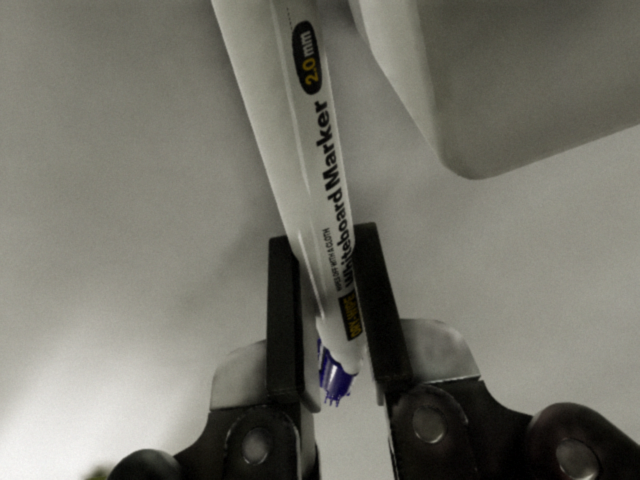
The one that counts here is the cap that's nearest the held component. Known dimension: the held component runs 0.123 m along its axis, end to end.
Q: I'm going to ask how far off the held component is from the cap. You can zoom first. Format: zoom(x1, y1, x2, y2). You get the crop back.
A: zoom(240, 280, 430, 470)
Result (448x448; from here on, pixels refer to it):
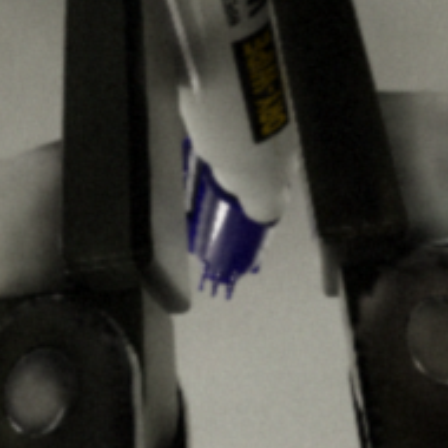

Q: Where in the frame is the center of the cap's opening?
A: (248, 167)

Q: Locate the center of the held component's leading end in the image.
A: (270, 222)

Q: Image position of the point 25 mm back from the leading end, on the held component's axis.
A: (249, 135)

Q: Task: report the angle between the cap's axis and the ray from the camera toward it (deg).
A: 31

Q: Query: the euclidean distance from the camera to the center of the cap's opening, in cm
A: 14.5 cm

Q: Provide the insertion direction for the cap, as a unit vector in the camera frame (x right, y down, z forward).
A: [-0.09, 0.74, 0.67]

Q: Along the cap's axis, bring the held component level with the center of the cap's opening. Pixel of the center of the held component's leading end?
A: (261, 246)

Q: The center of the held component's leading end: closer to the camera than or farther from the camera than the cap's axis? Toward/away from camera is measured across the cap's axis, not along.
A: closer

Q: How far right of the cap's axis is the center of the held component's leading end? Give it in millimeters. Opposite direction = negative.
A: 6.1

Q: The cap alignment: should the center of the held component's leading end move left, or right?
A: left
